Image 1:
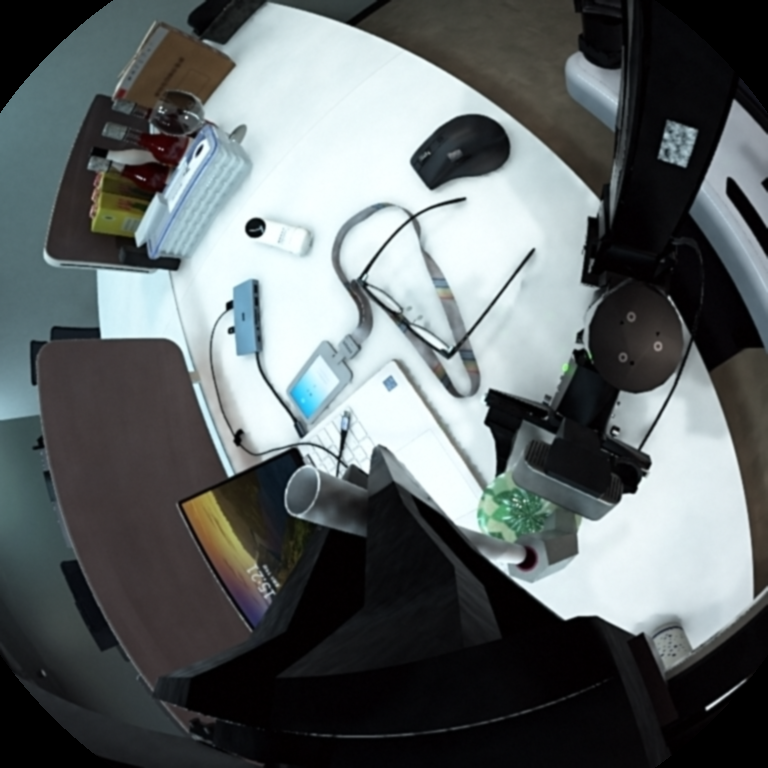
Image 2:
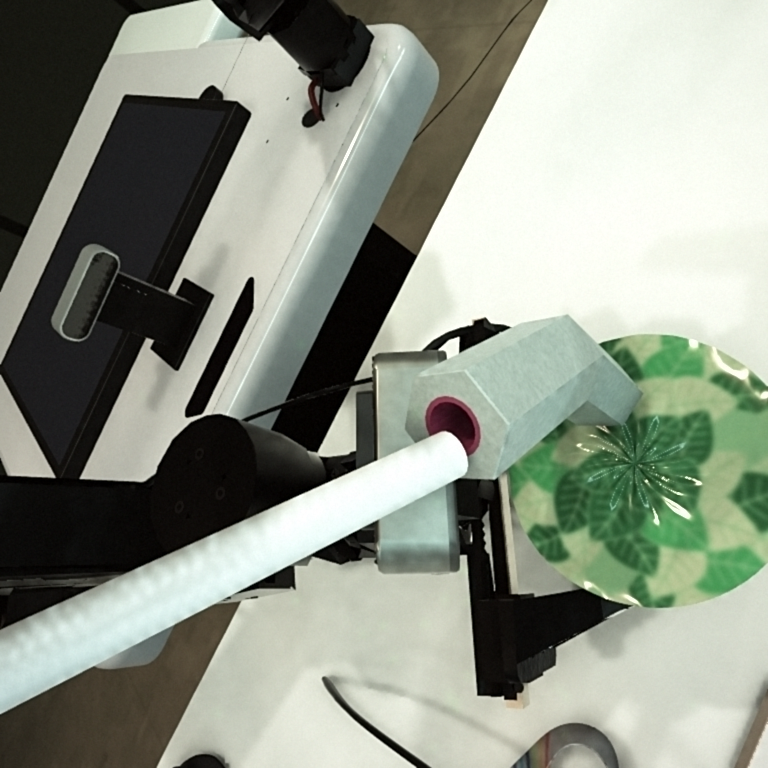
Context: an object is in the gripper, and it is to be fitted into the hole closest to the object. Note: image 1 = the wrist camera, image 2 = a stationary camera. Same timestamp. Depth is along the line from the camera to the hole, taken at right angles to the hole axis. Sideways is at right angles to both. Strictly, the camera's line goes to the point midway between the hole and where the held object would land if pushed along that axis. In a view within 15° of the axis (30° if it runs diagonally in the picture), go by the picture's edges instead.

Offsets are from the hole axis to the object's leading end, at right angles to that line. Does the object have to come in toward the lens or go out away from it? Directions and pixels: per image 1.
in
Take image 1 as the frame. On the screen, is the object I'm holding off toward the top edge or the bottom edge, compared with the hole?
top
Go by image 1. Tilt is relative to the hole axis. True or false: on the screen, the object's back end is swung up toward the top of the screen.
True
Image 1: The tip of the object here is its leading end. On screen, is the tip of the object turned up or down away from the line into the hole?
down
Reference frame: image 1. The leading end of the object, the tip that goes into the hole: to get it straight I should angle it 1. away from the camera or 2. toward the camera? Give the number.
2
